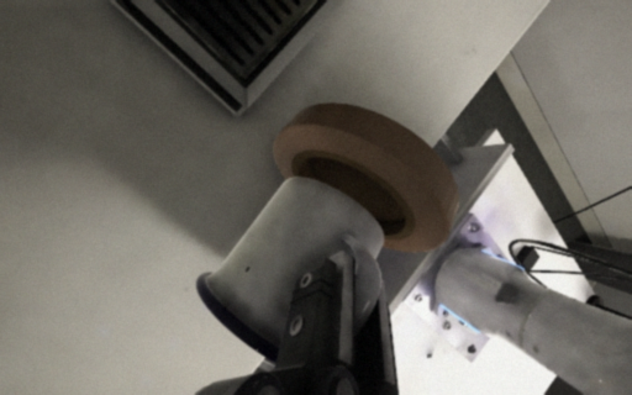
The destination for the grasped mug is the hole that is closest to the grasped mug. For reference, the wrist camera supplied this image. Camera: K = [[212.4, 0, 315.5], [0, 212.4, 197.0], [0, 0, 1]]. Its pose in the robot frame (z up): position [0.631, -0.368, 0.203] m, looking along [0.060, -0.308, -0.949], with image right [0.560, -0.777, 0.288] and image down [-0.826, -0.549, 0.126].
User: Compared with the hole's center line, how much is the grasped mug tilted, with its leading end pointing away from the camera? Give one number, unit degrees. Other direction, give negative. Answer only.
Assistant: -2

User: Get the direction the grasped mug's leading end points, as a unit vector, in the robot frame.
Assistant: [0.96, -0.08, -0.25]

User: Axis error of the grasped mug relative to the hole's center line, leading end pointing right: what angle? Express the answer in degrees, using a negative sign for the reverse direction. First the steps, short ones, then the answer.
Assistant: Leading end at x=333, y=210
50 mm back along its center line: x=294, y=272
If it were straight, that would be at x=293, y=271
The difference has a component of 1.8 px right
At about 1.56 px/mm, that's 1.8 / 1.56 = 1.2 mm
Its back end leans asin(1.2 / 50) = 1° that way, so its leading end points left
Answer: -1

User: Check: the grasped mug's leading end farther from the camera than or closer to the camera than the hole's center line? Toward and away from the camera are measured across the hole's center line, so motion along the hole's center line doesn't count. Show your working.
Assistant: Leading end at x=333, y=210, hole at x=346, y=200
Gap along the axis ≈ 8.7 mm
Pushed straight in, it lands at x=339, y=200
Its miss has a component of 3.9 px farther from the camera
Scale that way ≈ 0.56 px/mm
Offset = 3.9 / 0.56 = 7.0 mm
Answer: farther

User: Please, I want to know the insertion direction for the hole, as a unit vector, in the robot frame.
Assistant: [0.96, -0.11, -0.27]
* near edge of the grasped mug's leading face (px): x=344, y=191
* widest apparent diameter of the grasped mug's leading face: 109 px
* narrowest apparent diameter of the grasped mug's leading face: 35 px
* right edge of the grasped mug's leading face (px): x=379, y=238
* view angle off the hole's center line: 66 degrees
